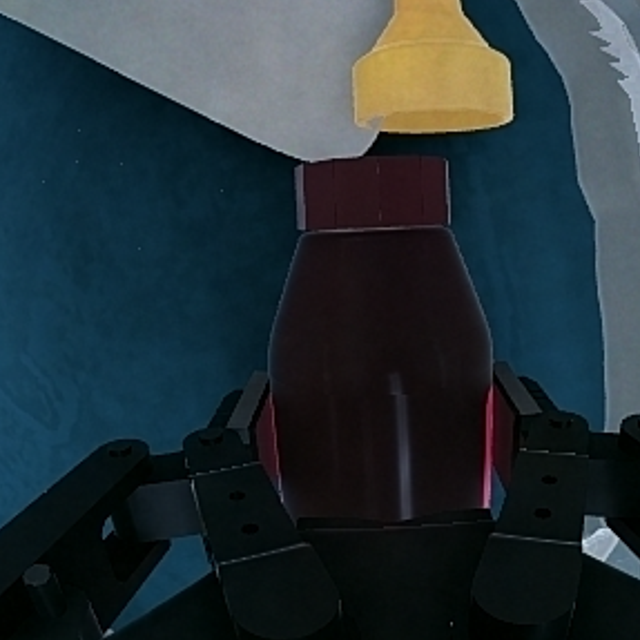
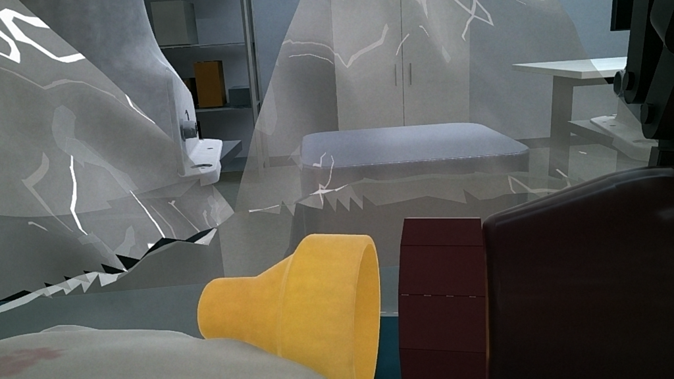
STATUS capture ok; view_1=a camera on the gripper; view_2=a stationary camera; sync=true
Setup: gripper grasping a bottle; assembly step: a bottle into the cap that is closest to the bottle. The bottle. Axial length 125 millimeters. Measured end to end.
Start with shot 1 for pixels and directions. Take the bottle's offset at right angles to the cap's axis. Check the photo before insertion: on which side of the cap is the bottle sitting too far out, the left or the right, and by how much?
The left, 16.4 mm
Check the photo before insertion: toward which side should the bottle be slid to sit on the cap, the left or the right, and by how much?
The right, 16.4 mm
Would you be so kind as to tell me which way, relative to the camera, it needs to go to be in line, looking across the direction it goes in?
Away from the camera
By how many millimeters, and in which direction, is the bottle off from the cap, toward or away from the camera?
16.1 mm toward the camera
